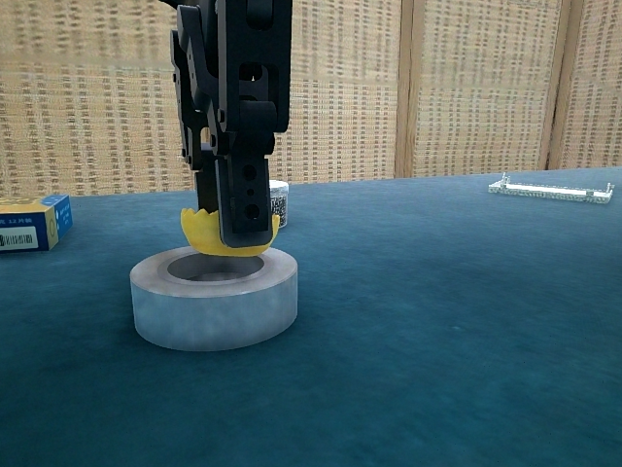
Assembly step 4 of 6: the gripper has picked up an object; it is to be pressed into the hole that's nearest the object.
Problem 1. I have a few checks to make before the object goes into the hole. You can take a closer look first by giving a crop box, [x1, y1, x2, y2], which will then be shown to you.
[70, 140, 310, 380]
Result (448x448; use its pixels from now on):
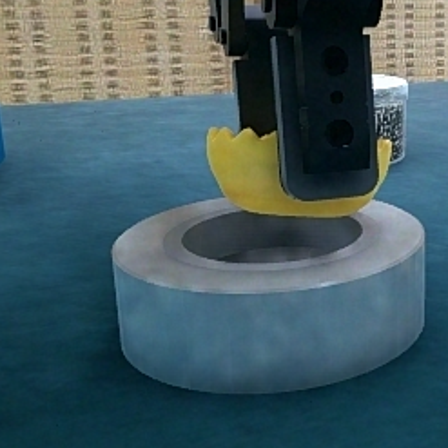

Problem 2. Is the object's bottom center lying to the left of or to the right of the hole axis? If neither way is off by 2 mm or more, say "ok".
Right

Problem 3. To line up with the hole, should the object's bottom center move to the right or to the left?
Left

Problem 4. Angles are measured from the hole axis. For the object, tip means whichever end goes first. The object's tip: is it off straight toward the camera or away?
Toward, by 13°.

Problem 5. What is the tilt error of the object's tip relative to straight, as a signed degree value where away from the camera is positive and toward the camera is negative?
-13°

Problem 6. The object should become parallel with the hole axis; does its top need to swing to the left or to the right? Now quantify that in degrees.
6 deg left

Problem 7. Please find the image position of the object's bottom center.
(296, 213)

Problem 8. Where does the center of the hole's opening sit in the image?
(274, 232)

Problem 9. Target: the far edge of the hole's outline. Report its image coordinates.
(274, 207)

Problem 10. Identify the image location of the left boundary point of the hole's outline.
(181, 237)

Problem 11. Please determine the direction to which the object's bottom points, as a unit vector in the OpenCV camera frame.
[-0.06, 1.00, 0.00]

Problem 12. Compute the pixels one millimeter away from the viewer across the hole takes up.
1.2

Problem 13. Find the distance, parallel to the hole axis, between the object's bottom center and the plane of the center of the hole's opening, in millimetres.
5.6 mm

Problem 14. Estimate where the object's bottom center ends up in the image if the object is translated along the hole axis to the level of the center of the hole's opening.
(297, 233)
